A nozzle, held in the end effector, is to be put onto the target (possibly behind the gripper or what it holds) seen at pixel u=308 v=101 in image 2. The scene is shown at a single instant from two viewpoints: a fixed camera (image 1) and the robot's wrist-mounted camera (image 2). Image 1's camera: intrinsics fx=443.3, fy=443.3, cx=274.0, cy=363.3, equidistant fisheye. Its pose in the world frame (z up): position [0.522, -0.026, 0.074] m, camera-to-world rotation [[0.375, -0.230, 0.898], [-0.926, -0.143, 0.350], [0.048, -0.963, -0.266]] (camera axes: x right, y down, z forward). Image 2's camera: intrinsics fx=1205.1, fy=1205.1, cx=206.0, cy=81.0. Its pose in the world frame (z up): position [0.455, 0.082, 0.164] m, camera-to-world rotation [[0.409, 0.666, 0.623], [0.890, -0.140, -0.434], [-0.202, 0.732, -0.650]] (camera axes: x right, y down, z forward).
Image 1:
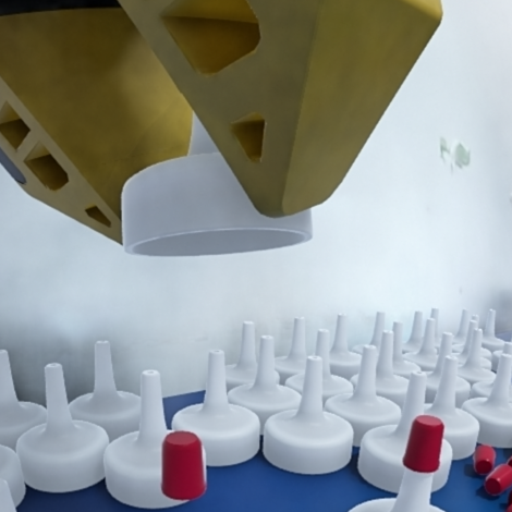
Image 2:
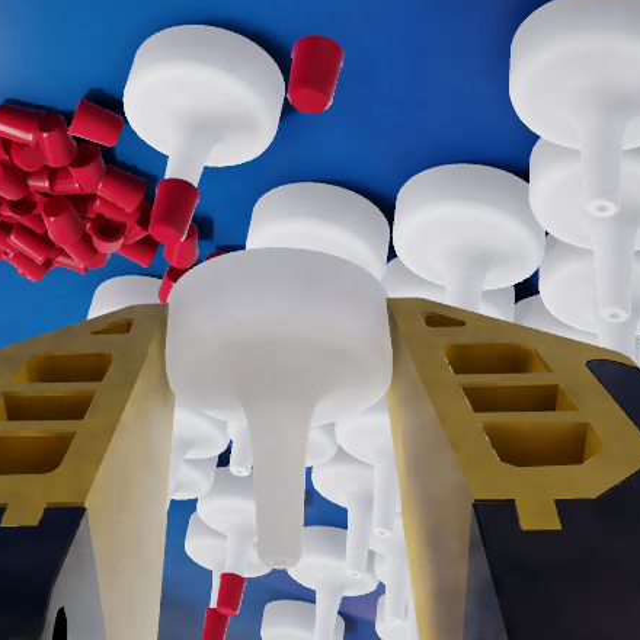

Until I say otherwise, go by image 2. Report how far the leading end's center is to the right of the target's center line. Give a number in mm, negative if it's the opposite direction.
1
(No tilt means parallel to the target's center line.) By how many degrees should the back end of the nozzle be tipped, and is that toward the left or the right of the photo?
10°, toward the left.
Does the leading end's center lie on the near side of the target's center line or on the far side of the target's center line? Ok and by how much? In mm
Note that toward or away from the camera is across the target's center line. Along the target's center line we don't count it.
8 mm to the far side
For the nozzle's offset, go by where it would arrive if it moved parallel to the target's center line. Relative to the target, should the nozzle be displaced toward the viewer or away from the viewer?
Toward the viewer
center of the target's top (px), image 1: (181, 437)
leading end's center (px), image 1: (218, 244)
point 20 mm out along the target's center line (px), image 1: (179, 324)
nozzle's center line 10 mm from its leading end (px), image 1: (215, 188)
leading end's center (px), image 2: (278, 308)
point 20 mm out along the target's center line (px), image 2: (288, 203)
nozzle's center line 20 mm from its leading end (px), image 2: (279, 440)
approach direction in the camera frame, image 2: [0.20, -0.73, 0.65]
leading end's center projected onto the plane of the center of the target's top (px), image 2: (311, 134)
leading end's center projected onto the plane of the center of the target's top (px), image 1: (215, 425)
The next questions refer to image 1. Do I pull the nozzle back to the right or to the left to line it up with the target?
left
